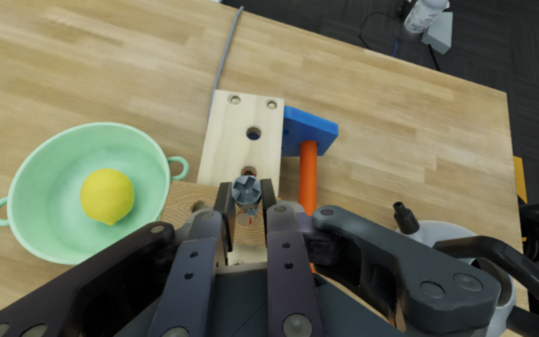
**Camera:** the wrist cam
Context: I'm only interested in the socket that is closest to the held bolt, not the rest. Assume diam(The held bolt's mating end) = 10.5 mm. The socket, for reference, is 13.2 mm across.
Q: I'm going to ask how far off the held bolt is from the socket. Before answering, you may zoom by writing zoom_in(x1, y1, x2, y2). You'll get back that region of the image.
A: zoom_in(200, 150, 300, 250)
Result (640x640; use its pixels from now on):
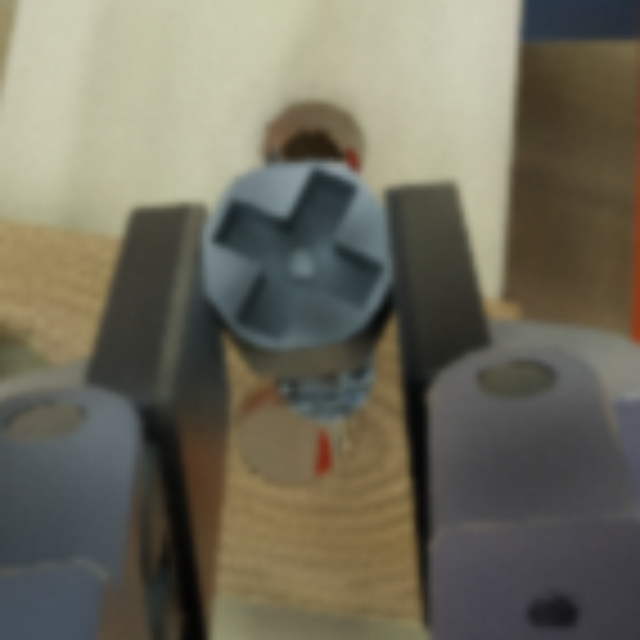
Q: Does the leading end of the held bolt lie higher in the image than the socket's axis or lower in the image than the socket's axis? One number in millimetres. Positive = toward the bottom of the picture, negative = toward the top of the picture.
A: -2.6
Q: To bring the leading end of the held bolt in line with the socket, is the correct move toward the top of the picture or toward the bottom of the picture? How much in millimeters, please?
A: 2.6 mm down
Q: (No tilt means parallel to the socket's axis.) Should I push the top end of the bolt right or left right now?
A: Right
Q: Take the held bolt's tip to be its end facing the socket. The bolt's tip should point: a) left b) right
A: a
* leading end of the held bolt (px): x=328, y=388
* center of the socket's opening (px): x=292, y=427
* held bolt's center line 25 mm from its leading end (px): x=316, y=333
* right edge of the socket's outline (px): x=347, y=429
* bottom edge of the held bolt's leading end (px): x=327, y=424
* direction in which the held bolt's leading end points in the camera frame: [-0.01, 0.38, 0.93]
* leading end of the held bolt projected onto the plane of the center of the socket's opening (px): x=324, y=407
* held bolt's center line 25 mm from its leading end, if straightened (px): x=341, y=334
